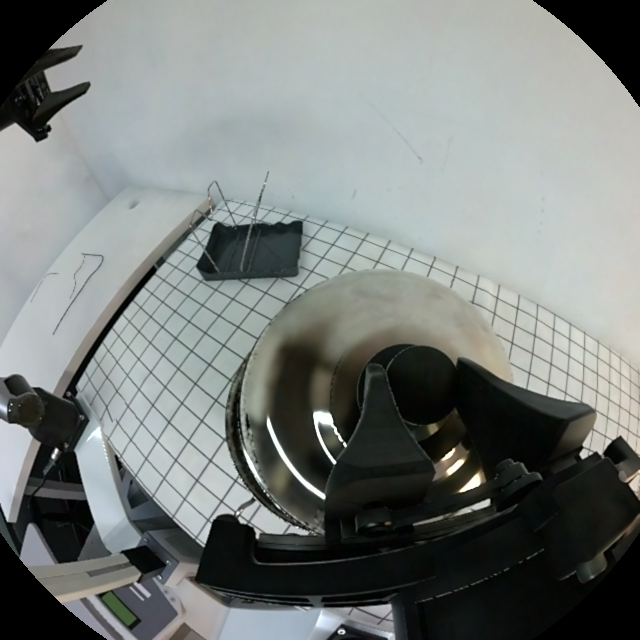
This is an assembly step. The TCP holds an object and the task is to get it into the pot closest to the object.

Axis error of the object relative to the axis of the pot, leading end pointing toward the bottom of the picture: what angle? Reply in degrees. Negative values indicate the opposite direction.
-7
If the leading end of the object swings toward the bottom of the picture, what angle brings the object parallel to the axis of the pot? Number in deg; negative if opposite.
+7
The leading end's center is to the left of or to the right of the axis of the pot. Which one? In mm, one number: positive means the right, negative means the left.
+30.0
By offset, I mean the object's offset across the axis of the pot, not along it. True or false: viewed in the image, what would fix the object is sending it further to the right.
False
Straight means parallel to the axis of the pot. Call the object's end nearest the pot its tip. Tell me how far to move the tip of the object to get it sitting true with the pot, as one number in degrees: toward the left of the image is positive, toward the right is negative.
-4°
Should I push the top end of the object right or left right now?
Left
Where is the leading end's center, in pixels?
[387, 403]
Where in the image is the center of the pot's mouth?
[345, 413]
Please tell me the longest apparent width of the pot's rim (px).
235 px
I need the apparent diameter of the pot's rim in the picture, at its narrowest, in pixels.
225 px
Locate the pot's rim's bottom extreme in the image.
[346, 534]
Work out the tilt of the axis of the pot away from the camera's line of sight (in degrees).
10°
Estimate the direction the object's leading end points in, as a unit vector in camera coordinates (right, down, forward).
[0.02, 0.39, 0.92]
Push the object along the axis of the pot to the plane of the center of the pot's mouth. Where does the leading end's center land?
[378, 414]
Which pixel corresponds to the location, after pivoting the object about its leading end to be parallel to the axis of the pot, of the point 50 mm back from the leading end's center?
[402, 383]
